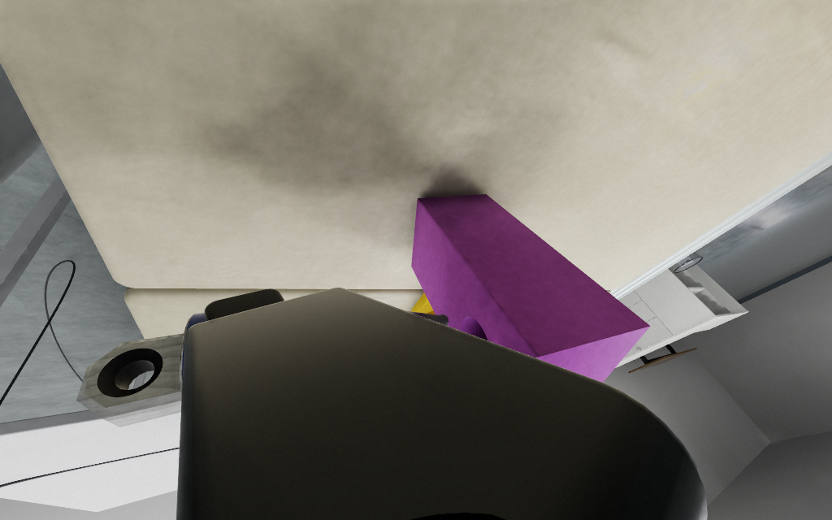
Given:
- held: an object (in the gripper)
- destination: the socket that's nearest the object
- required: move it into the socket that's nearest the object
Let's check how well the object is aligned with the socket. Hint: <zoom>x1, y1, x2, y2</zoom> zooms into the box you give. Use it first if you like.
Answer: <zoom>350, 170, 590, 410</zoom>
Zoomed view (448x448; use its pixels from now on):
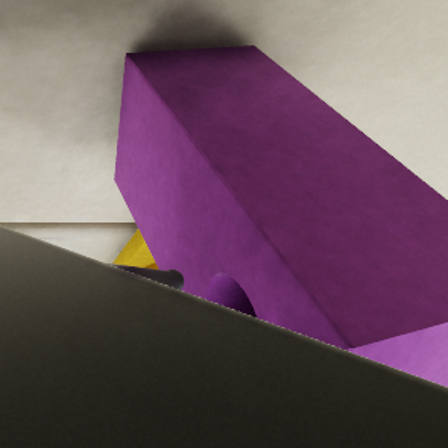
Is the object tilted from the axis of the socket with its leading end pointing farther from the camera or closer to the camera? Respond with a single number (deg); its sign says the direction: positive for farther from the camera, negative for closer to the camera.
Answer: 9
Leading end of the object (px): (182, 279)
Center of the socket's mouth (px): (232, 330)
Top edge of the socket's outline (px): (217, 273)
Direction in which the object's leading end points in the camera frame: [0.90, -0.07, 0.44]
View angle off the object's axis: 60°
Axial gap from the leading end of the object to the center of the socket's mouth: 11.4 mm
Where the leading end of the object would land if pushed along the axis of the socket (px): (222, 271)
